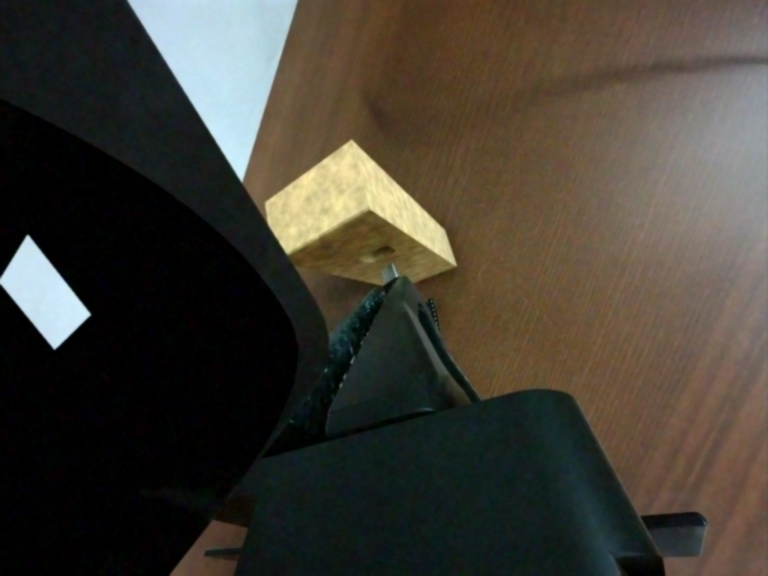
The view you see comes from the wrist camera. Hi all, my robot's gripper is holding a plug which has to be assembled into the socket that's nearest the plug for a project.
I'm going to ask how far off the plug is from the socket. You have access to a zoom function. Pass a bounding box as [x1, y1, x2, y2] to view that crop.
[320, 220, 420, 320]
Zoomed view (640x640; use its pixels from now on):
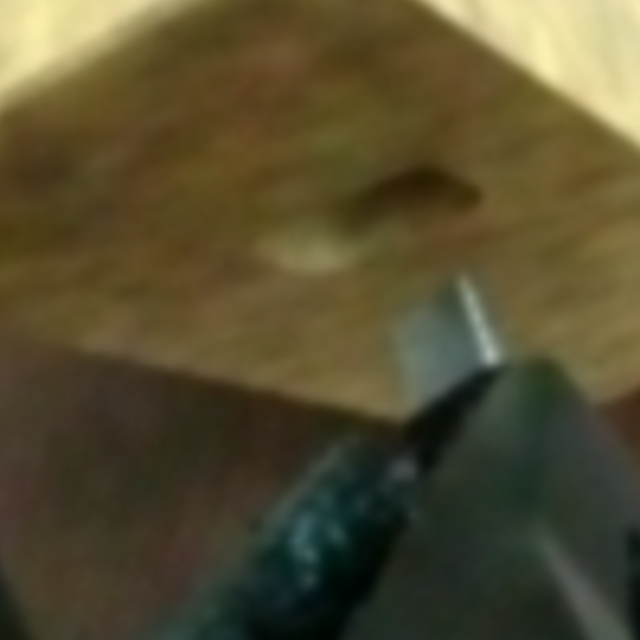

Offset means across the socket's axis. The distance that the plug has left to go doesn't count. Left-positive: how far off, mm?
-2.9 mm

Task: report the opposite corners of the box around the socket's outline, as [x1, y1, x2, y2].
[254, 169, 481, 271]

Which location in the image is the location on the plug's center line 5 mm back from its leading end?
(454, 364)

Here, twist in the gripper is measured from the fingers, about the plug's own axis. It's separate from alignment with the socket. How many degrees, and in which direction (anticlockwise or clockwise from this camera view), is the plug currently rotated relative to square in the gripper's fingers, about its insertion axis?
16°, anticlockwise

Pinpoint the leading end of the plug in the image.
(431, 301)

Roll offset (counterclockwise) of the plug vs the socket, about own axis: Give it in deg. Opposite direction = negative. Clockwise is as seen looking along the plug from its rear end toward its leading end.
15

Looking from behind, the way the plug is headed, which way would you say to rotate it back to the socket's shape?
Clockwise.

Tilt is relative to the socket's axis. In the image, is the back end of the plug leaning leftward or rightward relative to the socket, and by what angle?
Rightward, 5°

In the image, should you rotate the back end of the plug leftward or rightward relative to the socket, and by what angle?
Leftward, 5°

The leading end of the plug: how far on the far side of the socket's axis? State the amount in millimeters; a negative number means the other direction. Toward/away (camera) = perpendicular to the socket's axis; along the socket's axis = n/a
-0.5

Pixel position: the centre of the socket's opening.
(368, 223)

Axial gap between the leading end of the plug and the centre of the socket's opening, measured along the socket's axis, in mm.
7.2 mm

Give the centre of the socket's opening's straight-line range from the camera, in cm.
12.7 cm

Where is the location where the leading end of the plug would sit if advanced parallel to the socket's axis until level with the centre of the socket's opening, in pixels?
(406, 210)

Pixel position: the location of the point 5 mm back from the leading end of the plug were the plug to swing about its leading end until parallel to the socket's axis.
(448, 367)

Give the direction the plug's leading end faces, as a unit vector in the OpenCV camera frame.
[-0.32, -0.90, 0.30]
